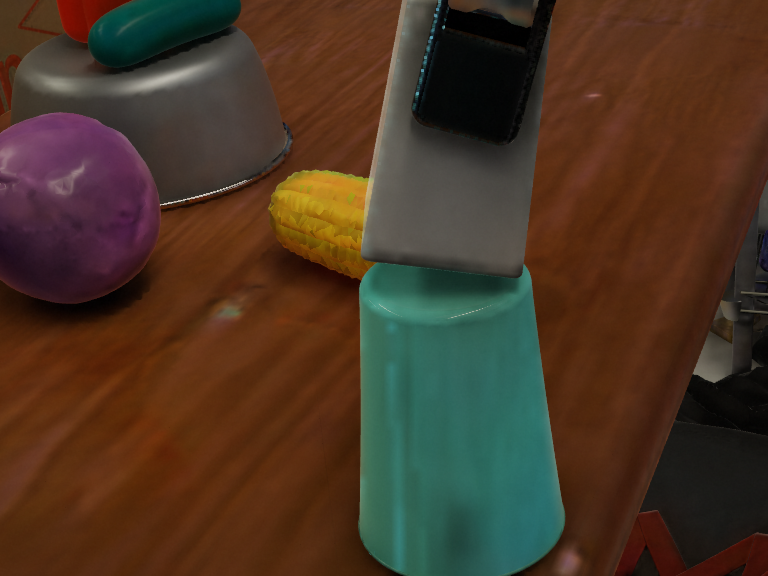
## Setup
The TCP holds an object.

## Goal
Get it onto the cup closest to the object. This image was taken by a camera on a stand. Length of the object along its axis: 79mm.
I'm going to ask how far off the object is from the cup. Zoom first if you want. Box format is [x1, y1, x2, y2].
[280, 70, 590, 380]
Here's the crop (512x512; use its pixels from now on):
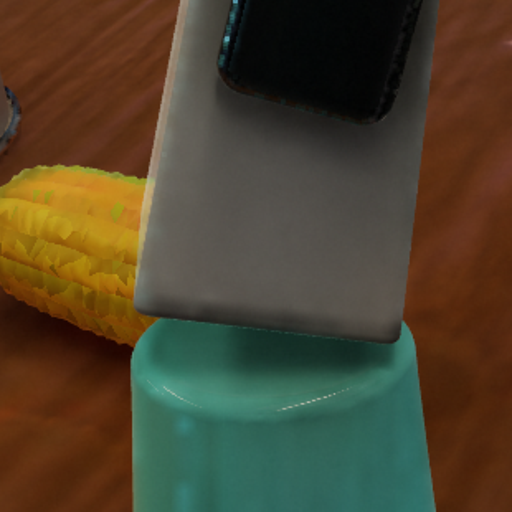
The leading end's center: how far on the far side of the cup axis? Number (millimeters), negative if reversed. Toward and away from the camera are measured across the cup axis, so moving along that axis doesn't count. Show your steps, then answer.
Leading end at (263, 278), cup at (271, 339)
Gap along the axis ≈ 6.5 mm
Pushed straight on, it lands at (266, 321)
Its miss has a component of 18.2 px farther from the camera
Scale that way ≈ 3.26 px/mm
Offset = 18.2 / 3.26 = 5.6 mm
Final answer: +5.6
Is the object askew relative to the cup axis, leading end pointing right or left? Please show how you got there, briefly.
Leading end at (263, 278)
20 mm back along its center line: (284, 140)
If it were straight, that would be at (254, 140)
The difference has a component of 30.7 px right
At about 7.62 px/mm, that's 30.7 / 7.62 = 4.0 mm
Its back end leans asin(4.0 / 20) = 12° that way, so its leading end points left
Final answer: Left
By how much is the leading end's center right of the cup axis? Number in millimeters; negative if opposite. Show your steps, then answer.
Leading end at (263, 278), cup at (271, 339)
Gap along the axis ≈ 6.5 mm
Pushed straight on, it lands at (266, 321)
Its miss has a component of 3.1 px left
Scale that way ≈ 7.39 px/mm
Offset = 3.1 / 7.39 = 0.4 mm
Final answer: -0.4
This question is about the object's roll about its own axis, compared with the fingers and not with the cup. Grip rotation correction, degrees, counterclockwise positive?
-8°
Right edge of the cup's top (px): (412, 329)
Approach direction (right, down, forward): [0.08, 0.89, 0.45]
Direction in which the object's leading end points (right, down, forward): [-0.12, 0.89, 0.44]
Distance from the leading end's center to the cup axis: 5.6 mm
